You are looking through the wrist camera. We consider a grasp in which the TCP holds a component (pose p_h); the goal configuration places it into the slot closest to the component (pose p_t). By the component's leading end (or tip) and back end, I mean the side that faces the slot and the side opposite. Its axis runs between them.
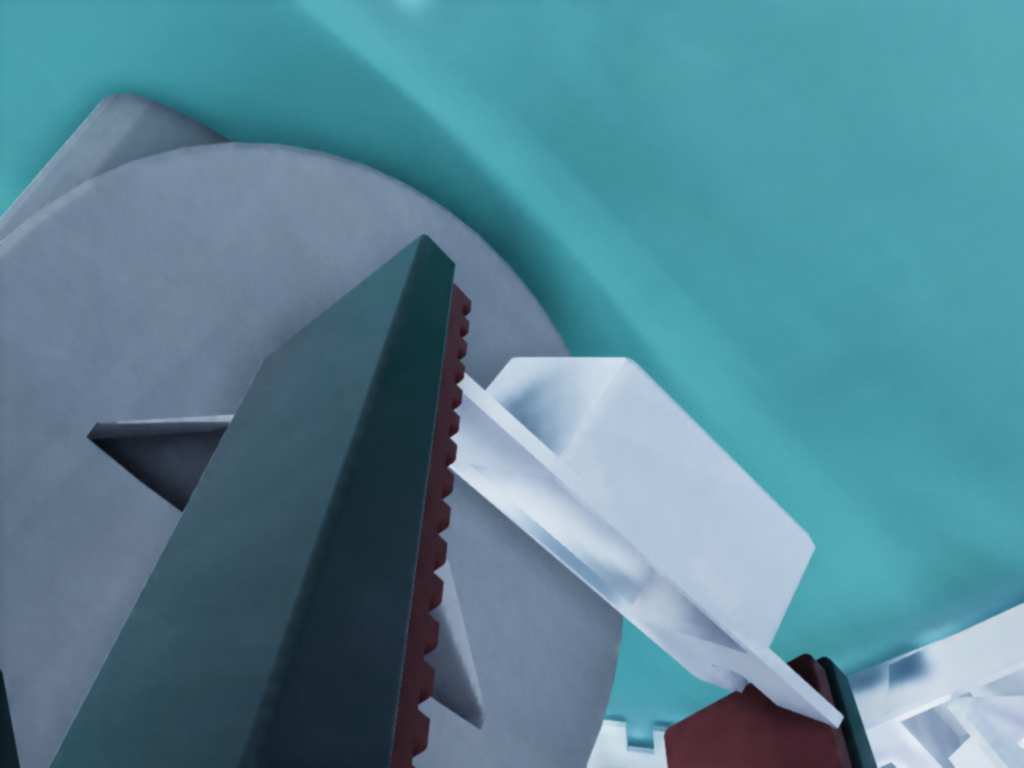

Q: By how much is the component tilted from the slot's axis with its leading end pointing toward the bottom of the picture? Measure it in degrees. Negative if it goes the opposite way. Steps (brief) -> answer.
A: Leading end at (563, 492)
20 mm back along its center line: (673, 502)
If it were straight, that would be at (691, 471)
The difference has a component of 28.3 px toward the bottom of the picture
At about 9.66 px/mm, that's 28.3 / 9.66 = 2.9 mm
Its back end leans asin(2.9 / 20) = 8° that way, so its leading end points toward the top of the picture
Answer: -8
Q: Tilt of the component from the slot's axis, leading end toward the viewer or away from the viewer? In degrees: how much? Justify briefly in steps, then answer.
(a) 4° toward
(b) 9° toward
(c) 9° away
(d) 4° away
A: Leading end at (563, 492)
20 mm back along its center line: (673, 502)
If it were straight, that would be at (691, 471)
The difference has a component of 19.8 px toward the viewer
At about 6.44 px/mm, that's 19.8 / 6.44 = 3.1 mm
Its back end leans asin(3.1 / 20) = 9° that way, so its leading end points away from the viewer
Answer: c
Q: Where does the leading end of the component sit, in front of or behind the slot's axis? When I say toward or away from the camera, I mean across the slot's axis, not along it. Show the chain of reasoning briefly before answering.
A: Leading end at (563, 492), slot at (331, 543)
Gap along the axis ≈ 21.5 mm
Pushed straight in, it lands at (453, 510)
Its miss has a component of 124.7 px away from the viewer
Scale that way ≈ 6.6 px/mm
Offset = 124.7 / 6.6 = 18.9 mm
Answer: behind
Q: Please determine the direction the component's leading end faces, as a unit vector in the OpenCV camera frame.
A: [-0.53, 0.02, 0.85]
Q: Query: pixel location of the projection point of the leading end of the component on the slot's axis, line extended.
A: (437, 527)
